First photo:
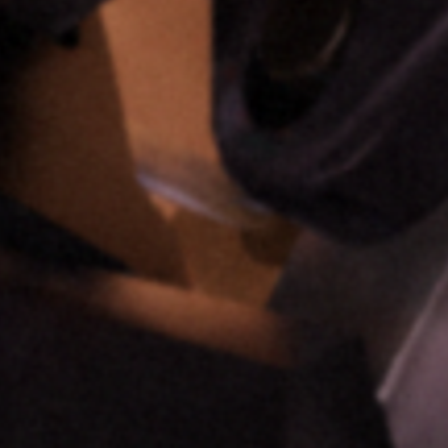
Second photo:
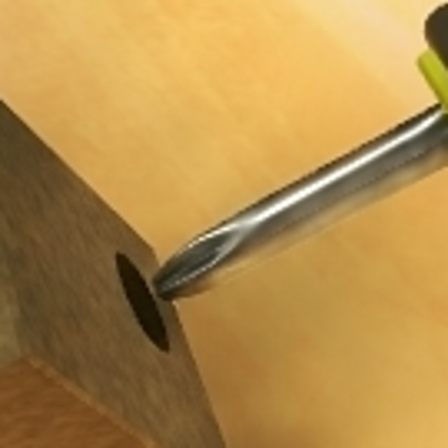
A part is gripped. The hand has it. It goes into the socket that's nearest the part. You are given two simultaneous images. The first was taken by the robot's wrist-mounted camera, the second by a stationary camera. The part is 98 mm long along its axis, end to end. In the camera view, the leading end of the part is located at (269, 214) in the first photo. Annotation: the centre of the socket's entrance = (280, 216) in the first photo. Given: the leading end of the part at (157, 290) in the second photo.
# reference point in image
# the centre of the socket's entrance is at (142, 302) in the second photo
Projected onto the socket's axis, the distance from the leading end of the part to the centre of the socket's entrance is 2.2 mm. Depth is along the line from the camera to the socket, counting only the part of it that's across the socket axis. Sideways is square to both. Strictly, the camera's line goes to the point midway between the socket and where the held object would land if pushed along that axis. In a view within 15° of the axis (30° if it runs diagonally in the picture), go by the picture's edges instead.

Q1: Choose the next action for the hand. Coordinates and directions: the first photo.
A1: It's lined up and straight, so push it straight in.
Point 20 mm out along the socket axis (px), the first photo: (159, 157)
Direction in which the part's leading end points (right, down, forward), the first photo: [0.65, 0.27, 0.71]
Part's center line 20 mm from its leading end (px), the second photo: (316, 205)
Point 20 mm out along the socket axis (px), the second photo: (302, 221)
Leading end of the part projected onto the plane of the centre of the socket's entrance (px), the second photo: (140, 299)
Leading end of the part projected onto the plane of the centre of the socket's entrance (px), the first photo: (281, 221)
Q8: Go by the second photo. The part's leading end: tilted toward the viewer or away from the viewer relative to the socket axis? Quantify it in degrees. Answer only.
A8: 0.4 deg away
